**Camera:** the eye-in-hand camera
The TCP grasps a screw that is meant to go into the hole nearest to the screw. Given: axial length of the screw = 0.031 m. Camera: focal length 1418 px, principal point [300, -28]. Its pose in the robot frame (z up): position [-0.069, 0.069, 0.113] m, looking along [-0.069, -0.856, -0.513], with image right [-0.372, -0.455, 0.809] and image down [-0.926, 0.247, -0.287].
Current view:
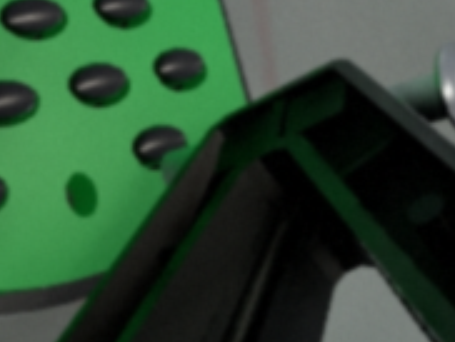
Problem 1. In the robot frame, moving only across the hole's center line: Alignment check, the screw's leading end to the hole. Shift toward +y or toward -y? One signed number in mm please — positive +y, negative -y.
-1.6
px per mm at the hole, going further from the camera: 7.1
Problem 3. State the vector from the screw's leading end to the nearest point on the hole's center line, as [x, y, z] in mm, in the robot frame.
[0.0, -1.6, 0.0]
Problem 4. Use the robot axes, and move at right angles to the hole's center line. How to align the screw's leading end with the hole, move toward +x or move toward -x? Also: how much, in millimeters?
0.0 mm
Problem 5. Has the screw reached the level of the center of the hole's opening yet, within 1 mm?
no
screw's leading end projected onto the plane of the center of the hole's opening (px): [71, 201]
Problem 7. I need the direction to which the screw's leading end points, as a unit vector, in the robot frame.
[0.00, 0.03, -1.00]
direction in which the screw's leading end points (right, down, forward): [-0.82, 0.29, 0.49]
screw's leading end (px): [174, 172]
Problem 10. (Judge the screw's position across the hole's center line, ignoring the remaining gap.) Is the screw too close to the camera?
Yes.
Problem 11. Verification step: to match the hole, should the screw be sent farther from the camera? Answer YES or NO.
YES
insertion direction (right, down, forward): [-0.81, 0.29, 0.51]
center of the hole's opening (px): [81, 194]
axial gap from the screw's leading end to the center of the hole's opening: 12.6 mm
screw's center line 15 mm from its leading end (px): [312, 132]
